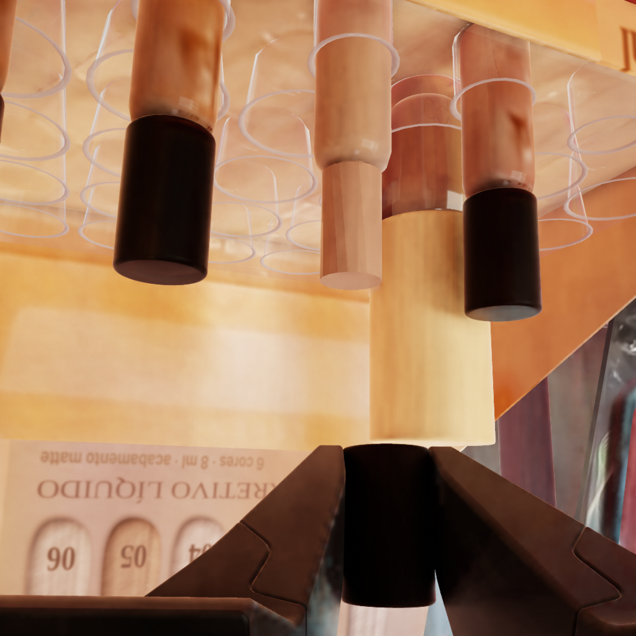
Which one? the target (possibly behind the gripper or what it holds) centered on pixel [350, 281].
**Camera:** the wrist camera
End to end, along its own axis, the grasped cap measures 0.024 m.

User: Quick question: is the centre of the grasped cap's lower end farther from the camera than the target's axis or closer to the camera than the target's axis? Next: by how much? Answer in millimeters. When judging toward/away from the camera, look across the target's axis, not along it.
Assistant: farther, 2 mm
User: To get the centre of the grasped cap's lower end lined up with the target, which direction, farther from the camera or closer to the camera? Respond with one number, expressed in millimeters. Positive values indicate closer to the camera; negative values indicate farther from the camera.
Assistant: +2
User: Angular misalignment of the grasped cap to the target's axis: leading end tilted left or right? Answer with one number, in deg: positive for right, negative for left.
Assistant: -1
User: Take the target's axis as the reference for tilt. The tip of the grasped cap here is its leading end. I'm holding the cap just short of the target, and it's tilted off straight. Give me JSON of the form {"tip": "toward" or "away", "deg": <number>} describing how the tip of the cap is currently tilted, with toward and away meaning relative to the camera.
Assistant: {"tip": "away", "deg": 5}
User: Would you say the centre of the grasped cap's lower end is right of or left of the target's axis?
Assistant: right
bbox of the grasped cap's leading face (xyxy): [341, 442, 429, 453]
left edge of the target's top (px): [319, 281]
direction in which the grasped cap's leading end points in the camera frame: [0.01, -0.95, 0.32]
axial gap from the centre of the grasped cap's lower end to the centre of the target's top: 29 mm
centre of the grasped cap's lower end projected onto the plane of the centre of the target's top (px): [384, 284]
